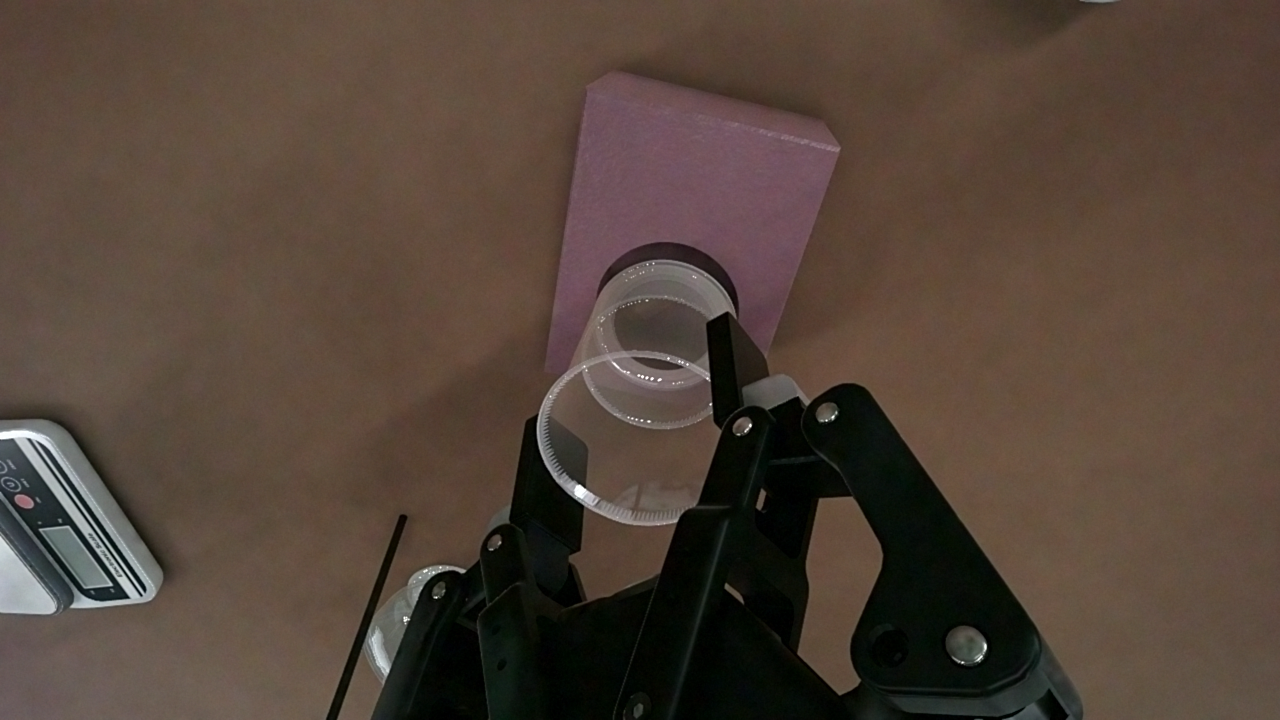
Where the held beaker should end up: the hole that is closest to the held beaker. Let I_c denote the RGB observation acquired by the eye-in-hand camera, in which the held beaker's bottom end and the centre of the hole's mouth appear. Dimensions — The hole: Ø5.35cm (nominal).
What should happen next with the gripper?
Shift the held beaker 3.0 mm toward the viewer. Then guide it straight in.
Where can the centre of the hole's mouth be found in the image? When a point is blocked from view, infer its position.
(666, 310)
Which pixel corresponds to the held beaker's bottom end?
(664, 324)
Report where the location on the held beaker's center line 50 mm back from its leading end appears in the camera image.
(650, 400)
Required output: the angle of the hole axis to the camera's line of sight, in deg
25.9 degrees
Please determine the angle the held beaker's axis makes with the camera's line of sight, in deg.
27.7 degrees
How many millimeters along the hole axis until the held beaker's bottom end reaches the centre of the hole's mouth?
5.2 mm
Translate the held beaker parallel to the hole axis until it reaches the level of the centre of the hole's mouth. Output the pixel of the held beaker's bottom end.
(666, 318)
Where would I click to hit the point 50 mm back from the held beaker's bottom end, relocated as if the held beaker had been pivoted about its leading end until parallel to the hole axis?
(647, 398)
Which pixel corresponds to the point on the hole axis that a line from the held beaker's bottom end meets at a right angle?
(664, 317)
